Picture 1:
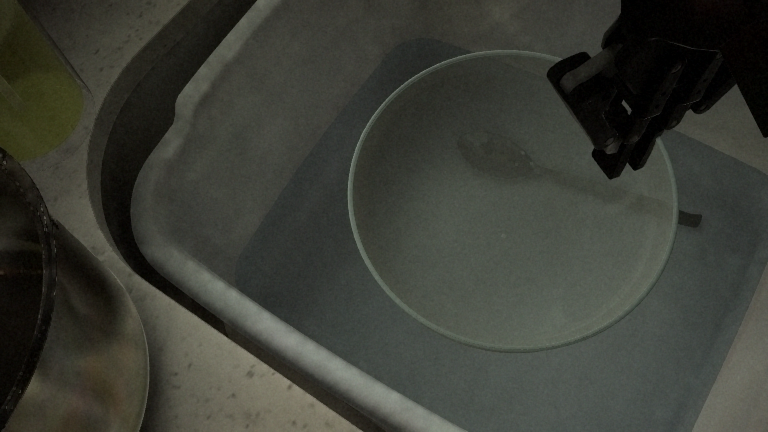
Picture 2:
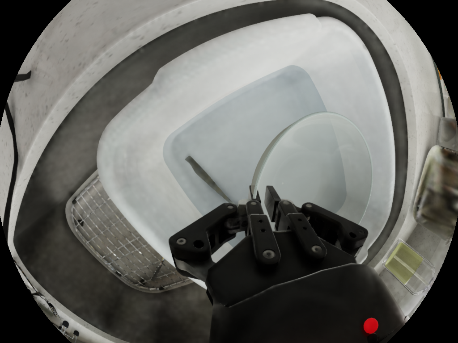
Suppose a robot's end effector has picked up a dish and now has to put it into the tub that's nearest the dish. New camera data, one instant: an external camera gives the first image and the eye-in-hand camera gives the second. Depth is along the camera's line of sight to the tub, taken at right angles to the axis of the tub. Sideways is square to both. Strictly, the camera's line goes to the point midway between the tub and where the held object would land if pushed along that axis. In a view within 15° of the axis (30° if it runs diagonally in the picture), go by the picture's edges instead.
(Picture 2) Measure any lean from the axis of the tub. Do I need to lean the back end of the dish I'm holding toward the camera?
No.
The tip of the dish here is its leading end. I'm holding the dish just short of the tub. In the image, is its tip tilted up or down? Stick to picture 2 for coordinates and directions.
Down
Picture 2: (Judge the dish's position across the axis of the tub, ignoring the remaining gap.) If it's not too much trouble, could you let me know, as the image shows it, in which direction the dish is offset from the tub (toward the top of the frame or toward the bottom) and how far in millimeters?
Toward the top of the frame, 12.6 mm
